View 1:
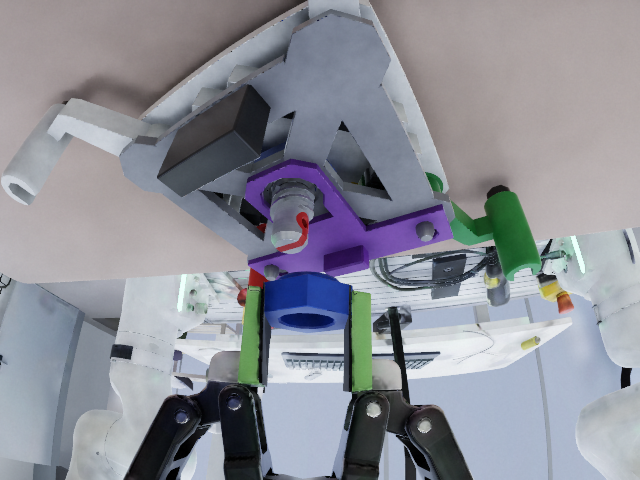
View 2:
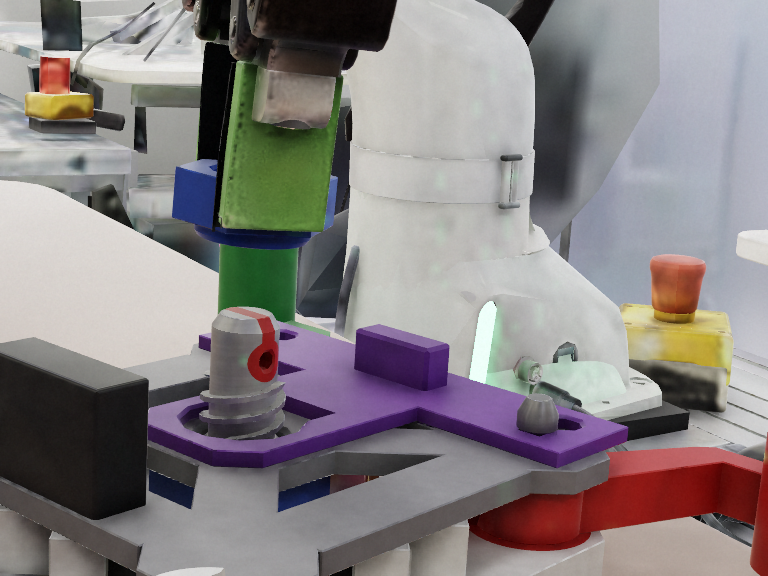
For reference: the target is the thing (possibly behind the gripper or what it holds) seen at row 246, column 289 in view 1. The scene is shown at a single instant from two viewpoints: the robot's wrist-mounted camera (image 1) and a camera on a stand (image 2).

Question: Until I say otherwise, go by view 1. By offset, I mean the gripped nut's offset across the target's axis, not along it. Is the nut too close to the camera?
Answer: No.
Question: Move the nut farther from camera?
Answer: No
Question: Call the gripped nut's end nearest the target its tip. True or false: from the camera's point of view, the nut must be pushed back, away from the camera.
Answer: False
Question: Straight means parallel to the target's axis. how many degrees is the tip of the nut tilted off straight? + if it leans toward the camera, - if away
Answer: +3°
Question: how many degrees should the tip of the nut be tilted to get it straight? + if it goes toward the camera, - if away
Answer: -3°
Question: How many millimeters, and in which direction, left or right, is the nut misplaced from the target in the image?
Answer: 9 mm, right
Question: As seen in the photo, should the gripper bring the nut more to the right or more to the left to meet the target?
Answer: It should bring it more to the left.
